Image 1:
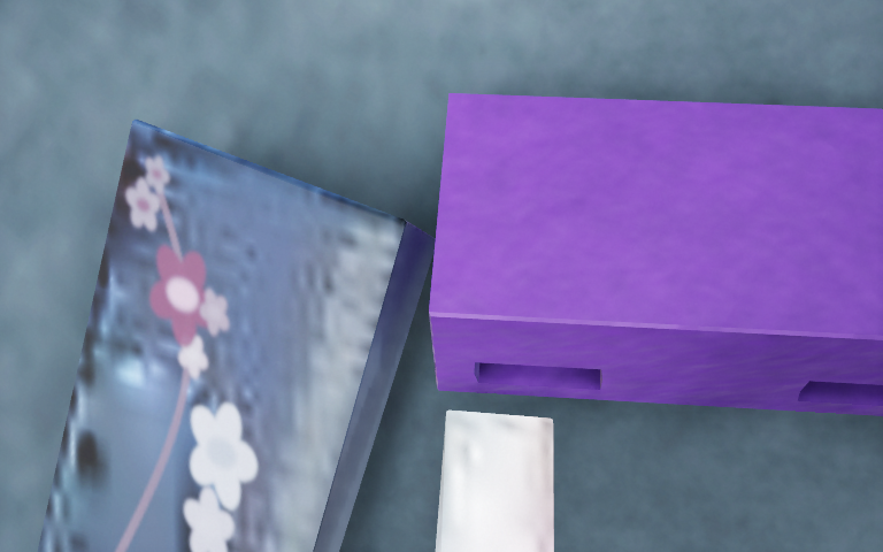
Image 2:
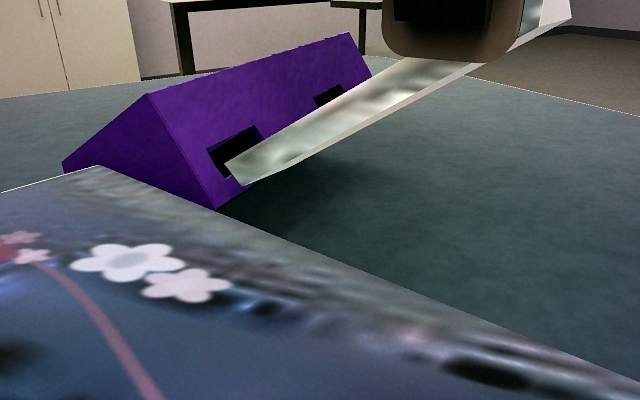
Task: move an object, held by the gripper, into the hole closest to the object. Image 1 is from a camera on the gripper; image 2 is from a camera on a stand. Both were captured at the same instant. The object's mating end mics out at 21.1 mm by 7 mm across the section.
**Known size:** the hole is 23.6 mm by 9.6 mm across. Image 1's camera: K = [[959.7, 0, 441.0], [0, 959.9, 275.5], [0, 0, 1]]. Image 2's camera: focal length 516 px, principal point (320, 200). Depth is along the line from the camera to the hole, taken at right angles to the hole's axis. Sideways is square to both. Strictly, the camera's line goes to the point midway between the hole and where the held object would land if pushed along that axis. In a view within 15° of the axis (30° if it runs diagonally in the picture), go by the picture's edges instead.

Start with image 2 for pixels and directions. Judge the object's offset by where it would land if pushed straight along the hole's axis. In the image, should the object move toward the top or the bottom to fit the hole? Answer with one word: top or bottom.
top
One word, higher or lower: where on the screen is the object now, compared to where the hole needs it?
lower
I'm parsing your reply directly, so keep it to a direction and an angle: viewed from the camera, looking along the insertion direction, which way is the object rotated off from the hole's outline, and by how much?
clockwise 7.1°
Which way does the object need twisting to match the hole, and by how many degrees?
Counterclockwise, 7.1°
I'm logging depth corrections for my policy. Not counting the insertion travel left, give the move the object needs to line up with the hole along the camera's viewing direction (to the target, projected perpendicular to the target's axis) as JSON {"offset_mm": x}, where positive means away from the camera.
{"offset_mm": 6.7}
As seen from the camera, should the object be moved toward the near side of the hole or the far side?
far
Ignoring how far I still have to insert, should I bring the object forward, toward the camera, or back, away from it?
I should bring it back.
